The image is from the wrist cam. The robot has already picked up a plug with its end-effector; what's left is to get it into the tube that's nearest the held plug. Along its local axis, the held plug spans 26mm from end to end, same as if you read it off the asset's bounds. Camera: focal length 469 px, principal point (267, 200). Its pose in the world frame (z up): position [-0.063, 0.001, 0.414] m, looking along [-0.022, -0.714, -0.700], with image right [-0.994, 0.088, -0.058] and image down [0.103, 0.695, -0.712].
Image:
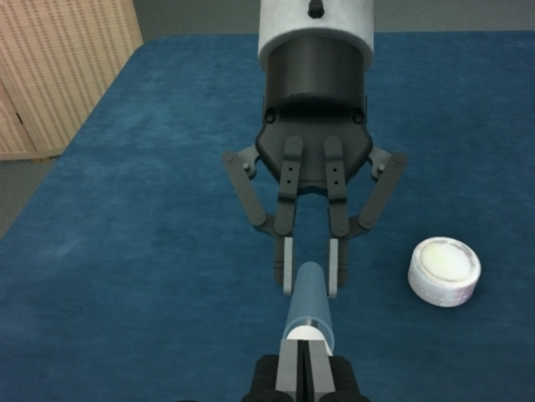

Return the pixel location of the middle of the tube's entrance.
(308, 342)
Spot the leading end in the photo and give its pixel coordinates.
(305, 344)
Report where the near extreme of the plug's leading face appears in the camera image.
(306, 324)
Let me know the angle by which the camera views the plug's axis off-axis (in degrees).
21
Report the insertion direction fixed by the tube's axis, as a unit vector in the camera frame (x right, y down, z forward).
[0.09, 0.02, 1.00]
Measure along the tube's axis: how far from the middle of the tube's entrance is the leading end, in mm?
14 mm
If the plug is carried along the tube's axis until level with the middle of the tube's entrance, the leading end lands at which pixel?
(306, 334)
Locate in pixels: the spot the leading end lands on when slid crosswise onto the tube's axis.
(308, 353)
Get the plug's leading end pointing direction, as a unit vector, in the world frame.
[-0.11, -0.75, -0.65]
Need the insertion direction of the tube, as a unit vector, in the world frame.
[-0.11, -0.69, -0.72]
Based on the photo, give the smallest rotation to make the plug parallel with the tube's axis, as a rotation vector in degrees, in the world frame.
[5, 0, 0]
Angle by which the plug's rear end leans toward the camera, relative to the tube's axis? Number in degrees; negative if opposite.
-5
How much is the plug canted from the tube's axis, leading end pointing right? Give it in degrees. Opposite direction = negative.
-1
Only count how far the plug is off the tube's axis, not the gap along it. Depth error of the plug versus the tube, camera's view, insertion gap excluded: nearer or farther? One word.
nearer
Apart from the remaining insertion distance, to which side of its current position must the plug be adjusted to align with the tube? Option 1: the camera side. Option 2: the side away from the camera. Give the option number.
2
